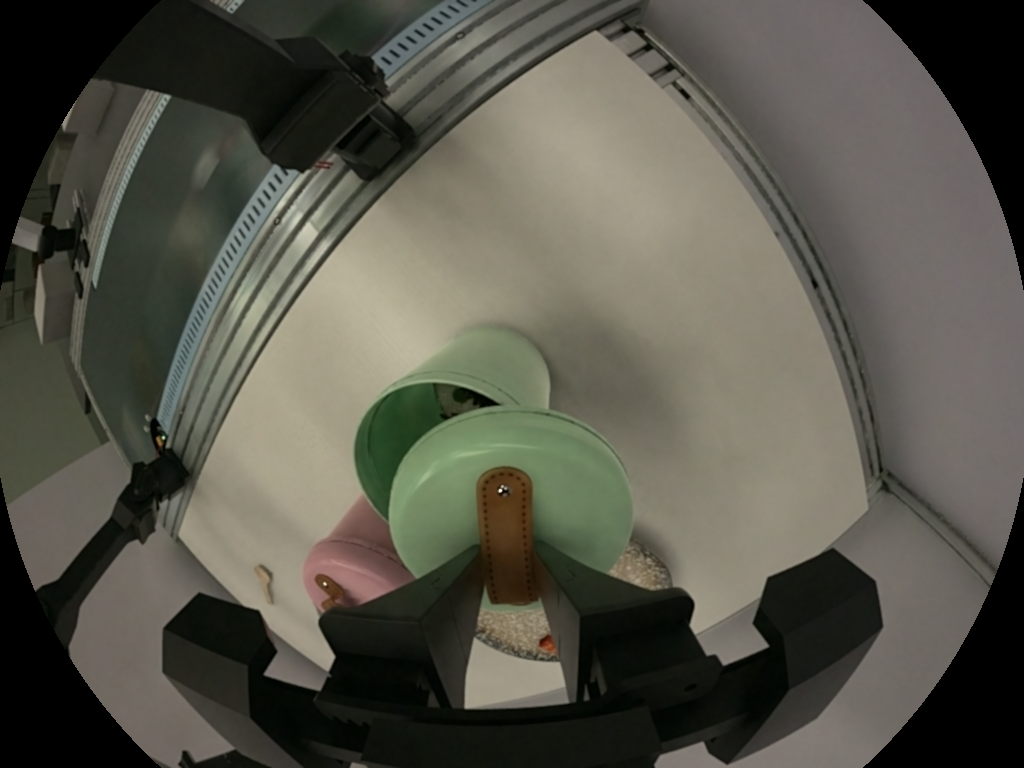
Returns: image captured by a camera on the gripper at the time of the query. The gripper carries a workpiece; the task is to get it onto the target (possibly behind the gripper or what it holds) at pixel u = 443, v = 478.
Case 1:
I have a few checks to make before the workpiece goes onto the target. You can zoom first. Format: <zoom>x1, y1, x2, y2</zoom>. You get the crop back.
<zoom>230, 240, 710, 720</zoom>
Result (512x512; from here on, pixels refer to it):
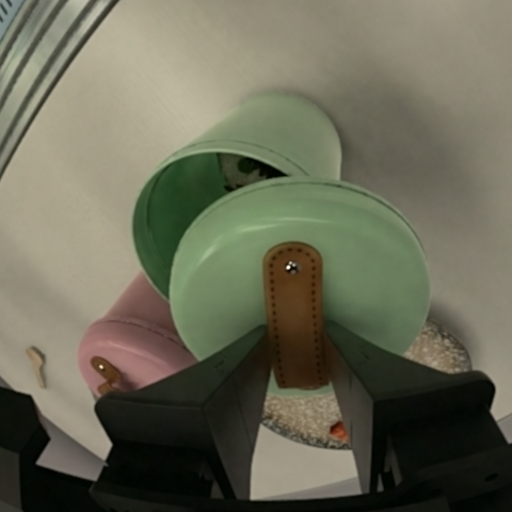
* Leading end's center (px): (300, 293)
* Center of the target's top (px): (227, 254)
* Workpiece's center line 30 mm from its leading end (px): (303, 343)
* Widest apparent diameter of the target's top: 217 px
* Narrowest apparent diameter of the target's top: 175 px
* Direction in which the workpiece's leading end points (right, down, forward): [-0.03, -0.33, 0.94]
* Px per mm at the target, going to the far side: 1.7
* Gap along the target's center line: 13.8 mm
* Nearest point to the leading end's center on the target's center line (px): (219, 270)
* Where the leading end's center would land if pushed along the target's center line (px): (303, 275)
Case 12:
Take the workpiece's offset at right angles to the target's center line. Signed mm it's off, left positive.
-36.6 mm
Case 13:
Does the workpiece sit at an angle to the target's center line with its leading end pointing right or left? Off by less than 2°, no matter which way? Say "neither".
Left
